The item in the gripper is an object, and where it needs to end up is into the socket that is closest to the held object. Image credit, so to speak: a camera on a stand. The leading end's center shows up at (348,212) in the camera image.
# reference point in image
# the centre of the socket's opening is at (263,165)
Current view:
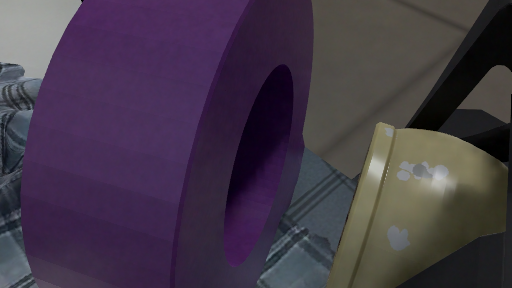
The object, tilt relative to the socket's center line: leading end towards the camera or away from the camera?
Towards
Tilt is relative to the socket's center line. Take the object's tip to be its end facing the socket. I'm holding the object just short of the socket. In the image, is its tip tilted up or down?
Up
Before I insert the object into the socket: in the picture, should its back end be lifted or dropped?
Lifted
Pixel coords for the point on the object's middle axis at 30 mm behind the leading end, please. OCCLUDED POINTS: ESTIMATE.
(430,239)
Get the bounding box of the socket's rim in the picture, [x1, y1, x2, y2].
[223, 64, 293, 266]
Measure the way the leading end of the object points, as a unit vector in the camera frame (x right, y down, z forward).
[-0.93, -0.29, 0.22]
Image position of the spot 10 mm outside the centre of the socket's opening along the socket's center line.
(288,172)
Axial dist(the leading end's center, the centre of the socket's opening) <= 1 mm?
No
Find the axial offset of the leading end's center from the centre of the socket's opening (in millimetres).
34.8 mm
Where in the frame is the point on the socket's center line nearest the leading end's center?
(353,188)
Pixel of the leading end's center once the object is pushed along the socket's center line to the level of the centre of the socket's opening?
(260,189)
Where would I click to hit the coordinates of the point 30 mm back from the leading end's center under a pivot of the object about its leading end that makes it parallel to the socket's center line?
(432,235)
